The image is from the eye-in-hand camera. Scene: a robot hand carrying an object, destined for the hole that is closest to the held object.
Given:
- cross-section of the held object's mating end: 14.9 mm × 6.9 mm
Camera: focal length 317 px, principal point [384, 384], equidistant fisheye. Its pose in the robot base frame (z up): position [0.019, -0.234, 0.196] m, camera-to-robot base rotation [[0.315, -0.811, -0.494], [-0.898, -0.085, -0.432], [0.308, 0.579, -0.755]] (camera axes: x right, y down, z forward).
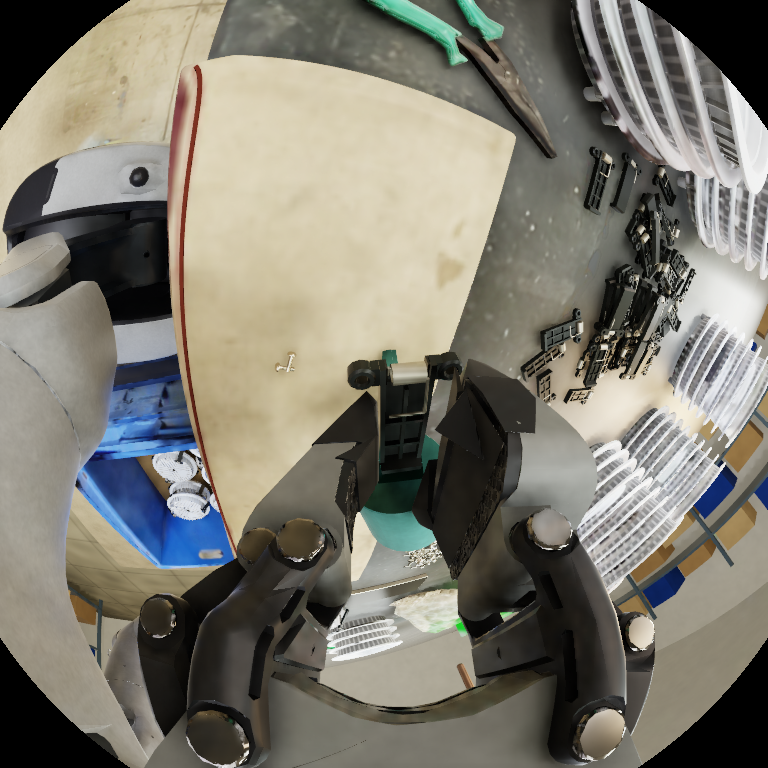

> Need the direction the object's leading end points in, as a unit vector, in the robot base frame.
[-0.92, -0.36, -0.13]
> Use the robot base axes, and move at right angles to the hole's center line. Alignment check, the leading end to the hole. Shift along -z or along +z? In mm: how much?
-z, 1.4 mm
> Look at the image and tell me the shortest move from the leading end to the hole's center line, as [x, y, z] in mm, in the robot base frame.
[-0.8, 1.4, -1.4]
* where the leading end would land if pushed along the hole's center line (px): [401, 469]
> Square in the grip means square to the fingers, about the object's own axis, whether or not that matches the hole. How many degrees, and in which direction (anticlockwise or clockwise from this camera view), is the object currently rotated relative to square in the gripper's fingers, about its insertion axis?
12.3°, anticlockwise
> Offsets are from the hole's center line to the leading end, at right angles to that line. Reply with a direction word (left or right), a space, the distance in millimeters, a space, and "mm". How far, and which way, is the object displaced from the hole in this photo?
right 1.8 mm
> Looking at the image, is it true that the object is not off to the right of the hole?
No
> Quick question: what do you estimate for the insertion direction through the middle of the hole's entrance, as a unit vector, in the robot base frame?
[-0.87, -0.49, 0.00]
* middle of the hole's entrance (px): [395, 468]
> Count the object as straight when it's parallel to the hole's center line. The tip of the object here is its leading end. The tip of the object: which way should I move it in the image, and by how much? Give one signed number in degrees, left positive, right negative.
-9.2°
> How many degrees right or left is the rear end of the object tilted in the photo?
9.2° right.
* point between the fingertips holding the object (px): [403, 416]
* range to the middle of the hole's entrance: 12.2 cm
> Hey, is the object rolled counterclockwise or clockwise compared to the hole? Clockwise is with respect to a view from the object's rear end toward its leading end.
counterclockwise
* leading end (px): [399, 463]
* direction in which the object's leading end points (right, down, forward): [-0.01, 0.70, 0.71]
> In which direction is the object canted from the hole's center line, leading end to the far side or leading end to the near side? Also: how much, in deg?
far side, 6.3 degrees
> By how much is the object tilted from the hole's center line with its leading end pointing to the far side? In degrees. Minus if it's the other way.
6.3
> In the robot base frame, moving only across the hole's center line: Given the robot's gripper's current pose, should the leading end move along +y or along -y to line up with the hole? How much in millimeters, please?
+y, 1.4 mm
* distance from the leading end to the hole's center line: 2.2 mm
